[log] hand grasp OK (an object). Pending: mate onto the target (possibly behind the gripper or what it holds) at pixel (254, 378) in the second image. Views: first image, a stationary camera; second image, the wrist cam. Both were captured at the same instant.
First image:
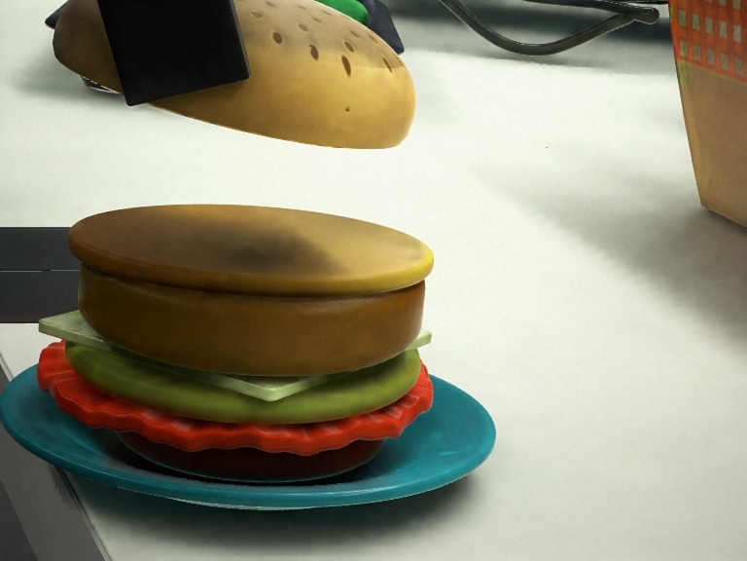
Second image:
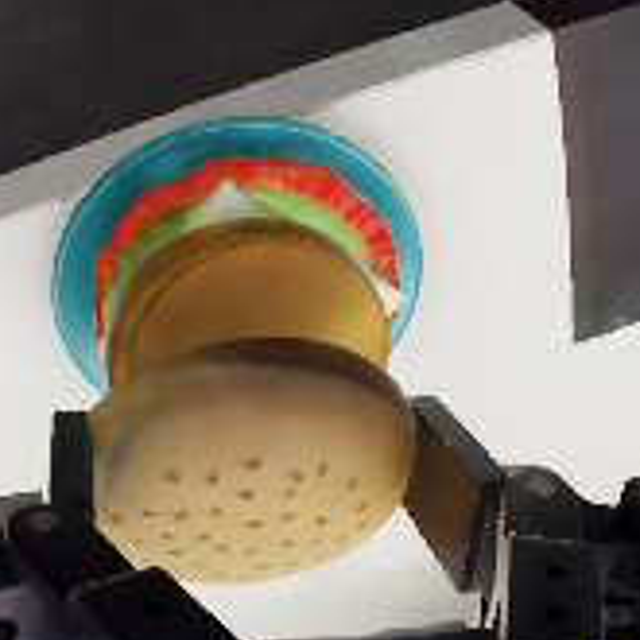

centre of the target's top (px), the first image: x=253, y=237
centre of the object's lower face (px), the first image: x=230, y=98
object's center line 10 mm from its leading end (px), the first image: x=243, y=47
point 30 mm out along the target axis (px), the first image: x=263, y=84
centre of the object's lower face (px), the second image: x=242, y=448
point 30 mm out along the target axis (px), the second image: x=275, y=473
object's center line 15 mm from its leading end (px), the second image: x=252, y=512
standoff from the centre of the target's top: 28 mm
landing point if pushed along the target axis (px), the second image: x=224, y=360
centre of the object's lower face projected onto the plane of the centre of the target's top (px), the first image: x=221, y=243
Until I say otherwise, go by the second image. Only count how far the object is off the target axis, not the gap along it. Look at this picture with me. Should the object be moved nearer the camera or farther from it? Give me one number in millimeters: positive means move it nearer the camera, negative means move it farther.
-7 mm
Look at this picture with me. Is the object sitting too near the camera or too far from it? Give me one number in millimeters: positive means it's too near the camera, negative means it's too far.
+7 mm
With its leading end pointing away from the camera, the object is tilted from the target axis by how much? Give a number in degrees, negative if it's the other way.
-10
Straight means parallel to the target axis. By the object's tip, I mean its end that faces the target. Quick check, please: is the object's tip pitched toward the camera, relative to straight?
Yes
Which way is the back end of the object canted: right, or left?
It's canted left.
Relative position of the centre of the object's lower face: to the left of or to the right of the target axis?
left
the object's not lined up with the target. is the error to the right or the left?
to the left
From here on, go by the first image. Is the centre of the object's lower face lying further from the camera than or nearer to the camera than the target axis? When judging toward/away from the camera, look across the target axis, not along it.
nearer
